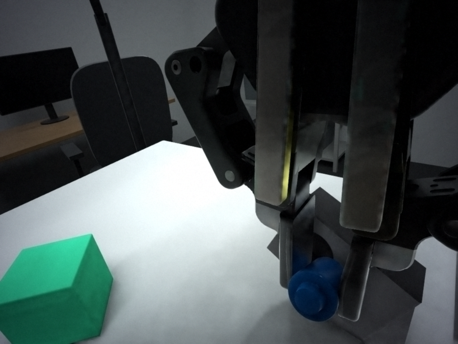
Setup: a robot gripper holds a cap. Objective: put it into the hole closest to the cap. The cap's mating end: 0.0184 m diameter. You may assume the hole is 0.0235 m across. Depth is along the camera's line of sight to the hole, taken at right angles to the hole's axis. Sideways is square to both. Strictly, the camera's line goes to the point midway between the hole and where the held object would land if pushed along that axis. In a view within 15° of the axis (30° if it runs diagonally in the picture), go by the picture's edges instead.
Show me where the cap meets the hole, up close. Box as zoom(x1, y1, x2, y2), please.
zoom(280, 184, 440, 344)
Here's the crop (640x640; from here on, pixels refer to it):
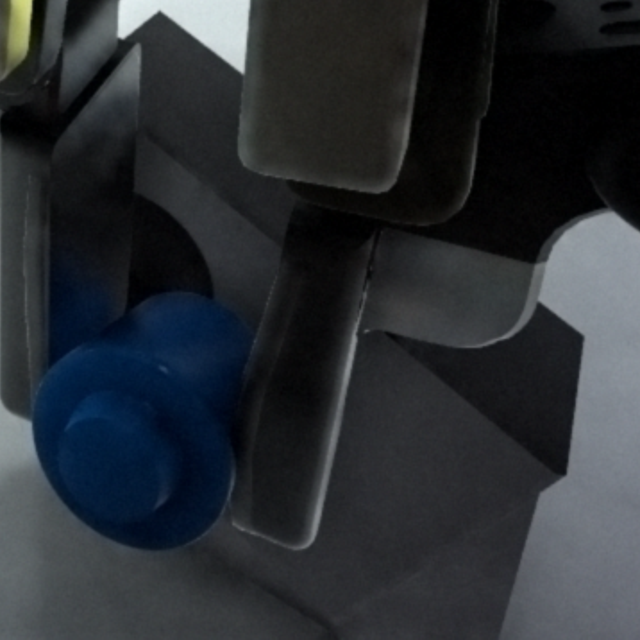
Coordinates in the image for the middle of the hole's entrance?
[117, 272]
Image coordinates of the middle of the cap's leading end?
[192, 364]
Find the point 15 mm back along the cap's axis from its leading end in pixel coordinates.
[152, 414]
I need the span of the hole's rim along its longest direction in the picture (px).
205 px
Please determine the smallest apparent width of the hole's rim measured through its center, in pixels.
150 px
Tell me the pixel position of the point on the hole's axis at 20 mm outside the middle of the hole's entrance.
[46, 357]
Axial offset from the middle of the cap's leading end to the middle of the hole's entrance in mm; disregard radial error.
8 mm
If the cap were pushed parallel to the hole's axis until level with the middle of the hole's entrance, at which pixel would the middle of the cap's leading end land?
[214, 329]
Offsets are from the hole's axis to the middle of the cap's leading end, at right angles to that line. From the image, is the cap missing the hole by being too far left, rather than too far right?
No
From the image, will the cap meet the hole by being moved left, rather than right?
Yes
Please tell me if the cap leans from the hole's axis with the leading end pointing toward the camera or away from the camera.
Away
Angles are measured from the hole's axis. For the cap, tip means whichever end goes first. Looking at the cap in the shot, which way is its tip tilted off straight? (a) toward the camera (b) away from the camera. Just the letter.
b
